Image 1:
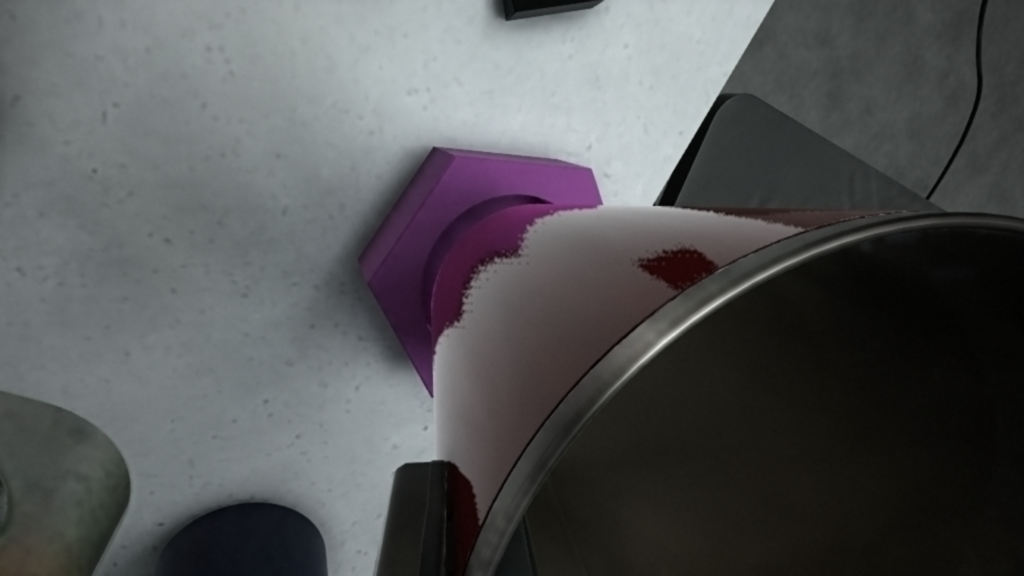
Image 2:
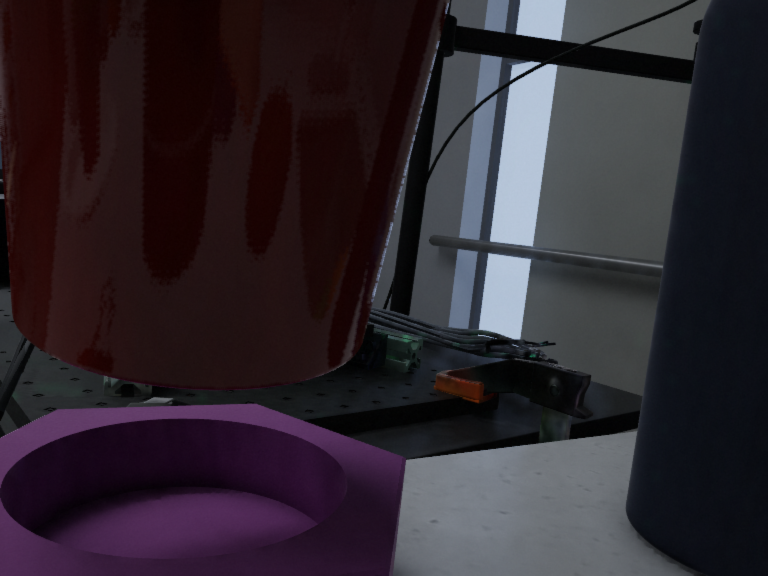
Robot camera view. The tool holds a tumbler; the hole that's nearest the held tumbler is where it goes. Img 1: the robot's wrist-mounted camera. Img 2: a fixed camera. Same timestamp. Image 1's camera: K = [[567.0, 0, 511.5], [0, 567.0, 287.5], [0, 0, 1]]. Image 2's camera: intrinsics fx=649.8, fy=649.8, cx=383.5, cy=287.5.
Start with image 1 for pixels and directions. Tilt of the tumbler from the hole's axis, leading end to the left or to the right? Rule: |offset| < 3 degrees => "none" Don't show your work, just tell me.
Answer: right
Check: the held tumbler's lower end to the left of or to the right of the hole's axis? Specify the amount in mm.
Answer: left, 5.9 mm
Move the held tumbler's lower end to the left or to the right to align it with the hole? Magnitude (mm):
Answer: right, 5.9 mm
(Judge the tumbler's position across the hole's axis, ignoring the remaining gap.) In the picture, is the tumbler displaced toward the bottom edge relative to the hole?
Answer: No
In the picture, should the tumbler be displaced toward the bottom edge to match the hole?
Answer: Yes
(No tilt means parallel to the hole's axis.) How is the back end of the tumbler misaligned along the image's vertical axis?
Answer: Tilted up
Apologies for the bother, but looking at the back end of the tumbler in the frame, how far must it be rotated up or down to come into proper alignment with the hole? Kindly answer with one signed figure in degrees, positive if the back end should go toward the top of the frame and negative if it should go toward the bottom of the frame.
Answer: -7°
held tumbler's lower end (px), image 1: [533, 306]
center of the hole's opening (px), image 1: [510, 285]
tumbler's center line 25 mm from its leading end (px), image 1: [554, 327]
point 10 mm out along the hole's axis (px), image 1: [519, 293]
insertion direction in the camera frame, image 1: [-0.35, -0.32, 0.88]
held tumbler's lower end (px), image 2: [200, 316]
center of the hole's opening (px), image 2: [186, 471]
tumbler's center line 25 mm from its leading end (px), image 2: [212, 200]
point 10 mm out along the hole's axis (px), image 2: [190, 429]
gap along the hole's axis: 37.8 mm
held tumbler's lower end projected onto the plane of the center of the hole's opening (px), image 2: [187, 487]
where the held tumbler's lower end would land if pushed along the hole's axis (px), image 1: [496, 273]
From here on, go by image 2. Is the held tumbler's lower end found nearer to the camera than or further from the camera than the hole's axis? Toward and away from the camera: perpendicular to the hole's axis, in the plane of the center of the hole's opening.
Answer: nearer
